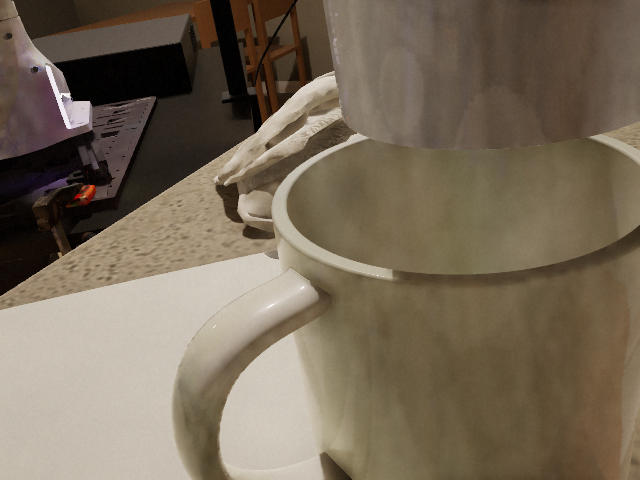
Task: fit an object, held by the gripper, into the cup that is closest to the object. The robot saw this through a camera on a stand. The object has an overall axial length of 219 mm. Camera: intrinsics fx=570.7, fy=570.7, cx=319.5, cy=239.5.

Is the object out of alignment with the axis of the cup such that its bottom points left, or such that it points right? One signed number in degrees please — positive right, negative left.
1.4

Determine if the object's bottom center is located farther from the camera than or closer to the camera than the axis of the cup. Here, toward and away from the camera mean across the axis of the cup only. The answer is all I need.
Closer

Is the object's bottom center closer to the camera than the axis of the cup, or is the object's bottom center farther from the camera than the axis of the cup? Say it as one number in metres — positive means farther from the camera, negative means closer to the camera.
-0.0025

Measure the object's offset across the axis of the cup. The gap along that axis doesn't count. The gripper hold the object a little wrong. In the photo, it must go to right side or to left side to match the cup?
Left side

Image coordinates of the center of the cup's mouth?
(456, 179)

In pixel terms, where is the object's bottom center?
(496, 92)

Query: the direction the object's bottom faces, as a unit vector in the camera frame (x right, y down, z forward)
[0.16, 0.87, 0.47]

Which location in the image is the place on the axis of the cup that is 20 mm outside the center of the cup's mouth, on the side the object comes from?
(455, 99)

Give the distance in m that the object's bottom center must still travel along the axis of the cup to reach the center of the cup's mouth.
0.0217 m

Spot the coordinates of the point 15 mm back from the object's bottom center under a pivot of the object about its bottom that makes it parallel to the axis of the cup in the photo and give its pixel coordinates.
(497, 21)

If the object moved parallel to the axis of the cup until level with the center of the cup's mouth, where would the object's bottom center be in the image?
(494, 182)

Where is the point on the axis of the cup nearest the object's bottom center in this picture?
(455, 92)
